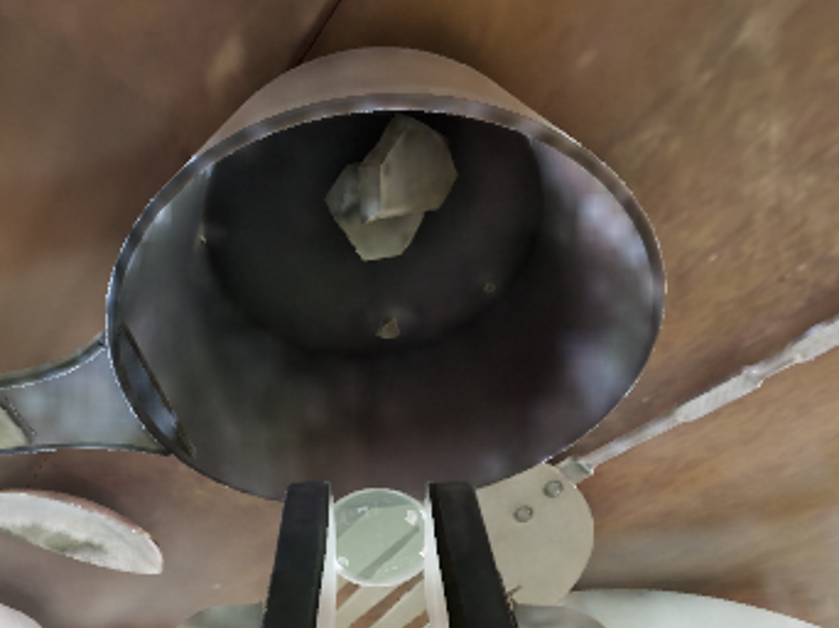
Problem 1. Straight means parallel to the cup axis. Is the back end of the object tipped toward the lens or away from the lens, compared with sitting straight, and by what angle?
Toward the lens, 15°

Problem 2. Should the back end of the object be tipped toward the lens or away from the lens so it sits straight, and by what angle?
Away from the lens, 15°

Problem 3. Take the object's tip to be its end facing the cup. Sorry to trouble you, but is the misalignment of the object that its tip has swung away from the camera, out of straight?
Yes

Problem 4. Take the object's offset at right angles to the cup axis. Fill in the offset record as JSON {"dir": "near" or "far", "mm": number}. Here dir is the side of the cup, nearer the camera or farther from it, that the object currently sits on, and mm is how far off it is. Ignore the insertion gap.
{"dir": "far", "mm": 16}

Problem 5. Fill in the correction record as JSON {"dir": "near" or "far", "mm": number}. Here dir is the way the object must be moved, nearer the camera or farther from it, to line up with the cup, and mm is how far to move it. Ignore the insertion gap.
{"dir": "near", "mm": 16}
